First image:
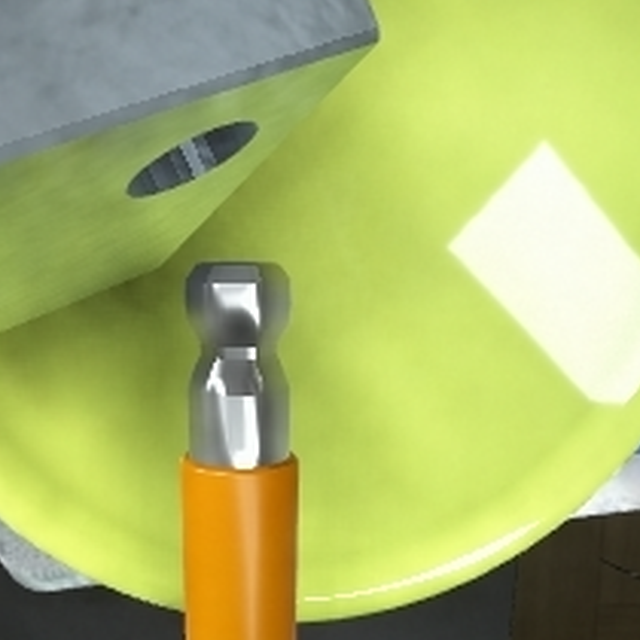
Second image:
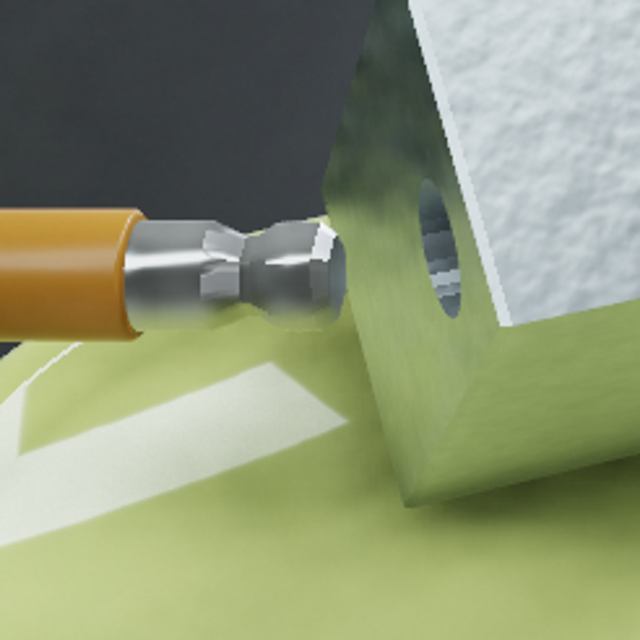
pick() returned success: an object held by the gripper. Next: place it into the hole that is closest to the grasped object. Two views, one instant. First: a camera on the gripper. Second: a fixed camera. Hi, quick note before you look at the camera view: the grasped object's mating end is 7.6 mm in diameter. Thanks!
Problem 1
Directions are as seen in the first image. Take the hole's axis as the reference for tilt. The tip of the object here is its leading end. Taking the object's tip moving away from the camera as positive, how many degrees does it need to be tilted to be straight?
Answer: 7°
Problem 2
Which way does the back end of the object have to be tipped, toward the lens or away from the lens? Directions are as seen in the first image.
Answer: Toward the lens
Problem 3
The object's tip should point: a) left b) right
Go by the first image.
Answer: a
